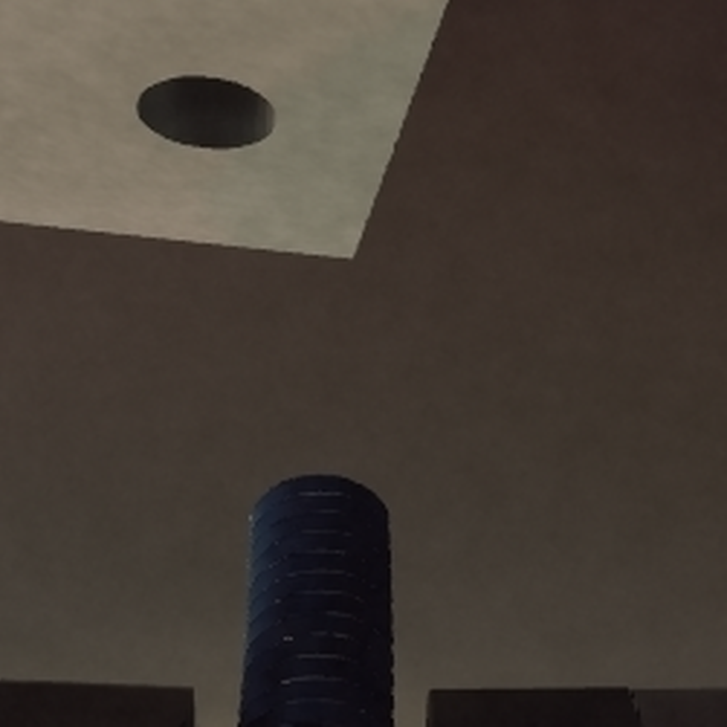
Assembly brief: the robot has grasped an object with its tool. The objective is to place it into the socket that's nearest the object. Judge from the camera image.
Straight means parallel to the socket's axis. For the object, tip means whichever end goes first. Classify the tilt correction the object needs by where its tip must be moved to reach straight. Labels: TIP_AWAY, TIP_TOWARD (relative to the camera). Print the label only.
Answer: TIP_TOWARD
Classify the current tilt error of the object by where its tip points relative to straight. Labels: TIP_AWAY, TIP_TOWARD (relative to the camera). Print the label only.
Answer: TIP_AWAY
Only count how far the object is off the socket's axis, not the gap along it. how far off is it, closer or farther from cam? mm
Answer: closer, 2.9 mm
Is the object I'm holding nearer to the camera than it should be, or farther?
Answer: It's nearer than it should be.
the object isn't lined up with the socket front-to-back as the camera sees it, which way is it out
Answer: forward, toward the camera
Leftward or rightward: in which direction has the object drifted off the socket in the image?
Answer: Rightward
